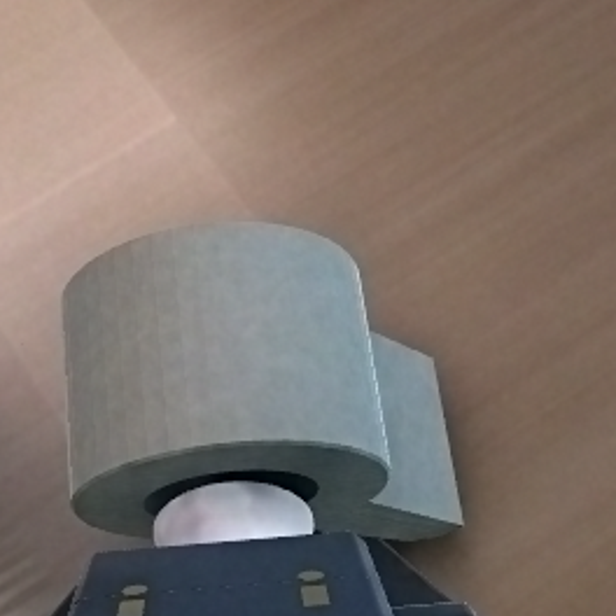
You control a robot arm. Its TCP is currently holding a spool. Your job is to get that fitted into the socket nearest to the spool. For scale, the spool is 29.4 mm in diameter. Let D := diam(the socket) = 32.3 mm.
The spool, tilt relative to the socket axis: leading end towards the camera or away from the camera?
Away

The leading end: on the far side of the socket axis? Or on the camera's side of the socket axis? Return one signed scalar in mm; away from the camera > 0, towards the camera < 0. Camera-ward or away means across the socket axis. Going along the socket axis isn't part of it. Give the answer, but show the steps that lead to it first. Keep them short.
Leading end at (232, 525), socket at (230, 498)
Gap along the axis ≈ 4.5 mm
Pushed straight in, it lands at (230, 502)
Its miss has a component of 3.9 px away from the camera
Scale that way ≈ 1.52 px/mm
Offset = 3.9 / 1.52 = 2.6 mm
Answer: +2.6
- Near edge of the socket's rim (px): (227, 471)
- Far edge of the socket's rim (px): (233, 521)
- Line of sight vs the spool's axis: 58 degrees
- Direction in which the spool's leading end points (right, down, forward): [-0.03, -0.79, 0.62]
